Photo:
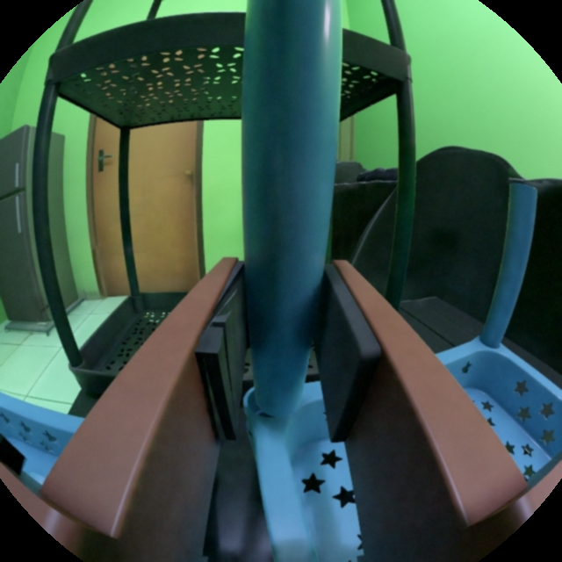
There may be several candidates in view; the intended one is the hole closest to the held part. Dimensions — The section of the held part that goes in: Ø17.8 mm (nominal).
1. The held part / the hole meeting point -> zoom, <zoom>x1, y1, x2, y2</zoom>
<zoom>140, 250, 430, 540</zoom>
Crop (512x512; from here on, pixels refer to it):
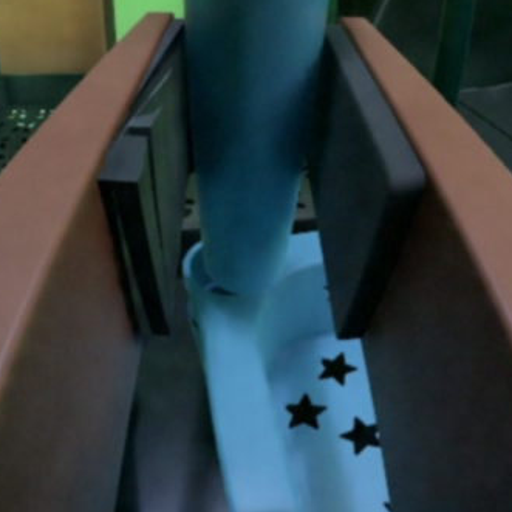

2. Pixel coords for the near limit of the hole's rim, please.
(227,294)

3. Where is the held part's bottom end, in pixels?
(244,263)

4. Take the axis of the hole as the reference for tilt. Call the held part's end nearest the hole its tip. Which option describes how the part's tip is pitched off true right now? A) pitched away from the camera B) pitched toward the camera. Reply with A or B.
A

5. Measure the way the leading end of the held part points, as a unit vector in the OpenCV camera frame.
[-0.03, 0.88, 0.46]

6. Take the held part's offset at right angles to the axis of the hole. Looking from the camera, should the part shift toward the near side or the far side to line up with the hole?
Far side

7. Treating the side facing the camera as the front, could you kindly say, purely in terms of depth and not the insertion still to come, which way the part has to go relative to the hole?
Toward the back

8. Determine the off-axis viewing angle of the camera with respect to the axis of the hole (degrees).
42°

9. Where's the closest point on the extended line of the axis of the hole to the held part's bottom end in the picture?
(227,235)

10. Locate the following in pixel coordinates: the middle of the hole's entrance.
(228,264)

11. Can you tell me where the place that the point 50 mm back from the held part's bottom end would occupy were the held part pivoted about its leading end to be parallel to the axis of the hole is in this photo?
(248,45)

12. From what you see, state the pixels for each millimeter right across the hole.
4.0

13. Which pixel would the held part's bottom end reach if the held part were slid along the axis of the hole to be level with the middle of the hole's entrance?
(243,291)

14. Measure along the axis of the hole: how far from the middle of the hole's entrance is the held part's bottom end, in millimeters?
10.6 mm
